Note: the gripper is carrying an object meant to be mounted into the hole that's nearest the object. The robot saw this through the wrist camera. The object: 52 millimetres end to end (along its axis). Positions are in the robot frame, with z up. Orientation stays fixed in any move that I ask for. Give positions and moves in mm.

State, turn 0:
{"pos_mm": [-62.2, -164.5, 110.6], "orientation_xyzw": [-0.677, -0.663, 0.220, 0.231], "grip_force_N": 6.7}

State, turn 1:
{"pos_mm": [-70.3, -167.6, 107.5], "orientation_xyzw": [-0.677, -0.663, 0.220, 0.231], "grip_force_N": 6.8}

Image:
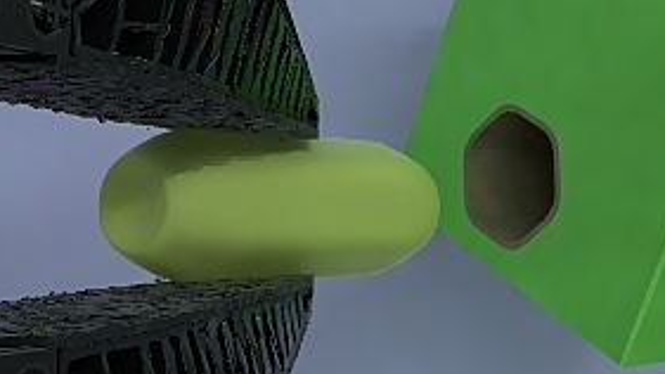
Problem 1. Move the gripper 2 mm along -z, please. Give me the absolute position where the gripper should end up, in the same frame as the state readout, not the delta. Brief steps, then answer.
Now at [-70.3, -167.6, 107.5]
Move by [0.0, 0.0, -2.0]
x: -70.3 + 0.0 = -70.3
y: -167.6 + 0.0 = -167.6
z: 107.5 - 2.0 = 105.5
Final answer: [-70.3, -167.6, 105.5]
